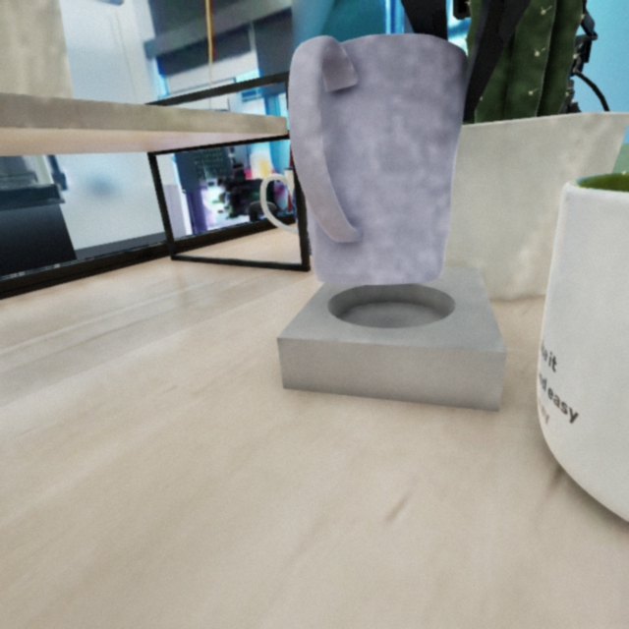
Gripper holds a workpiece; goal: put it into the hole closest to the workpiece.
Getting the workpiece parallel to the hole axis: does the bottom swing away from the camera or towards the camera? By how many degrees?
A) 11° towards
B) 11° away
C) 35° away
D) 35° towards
B
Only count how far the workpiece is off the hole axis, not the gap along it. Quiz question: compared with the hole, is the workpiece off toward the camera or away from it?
Toward it
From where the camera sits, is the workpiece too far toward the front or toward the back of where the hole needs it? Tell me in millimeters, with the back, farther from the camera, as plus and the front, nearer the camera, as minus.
-5 mm
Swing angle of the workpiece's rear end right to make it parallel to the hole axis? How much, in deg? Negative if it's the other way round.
-1
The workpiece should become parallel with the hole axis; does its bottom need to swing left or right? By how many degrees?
1° right
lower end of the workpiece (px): [376, 277]
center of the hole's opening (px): [389, 302]
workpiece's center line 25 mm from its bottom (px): [376, 231]
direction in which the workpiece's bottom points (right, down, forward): [0.03, 0.98, 0.20]
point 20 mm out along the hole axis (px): [389, 268]
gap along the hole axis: 17 mm
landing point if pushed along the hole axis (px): [377, 305]
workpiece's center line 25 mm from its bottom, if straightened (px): [376, 231]
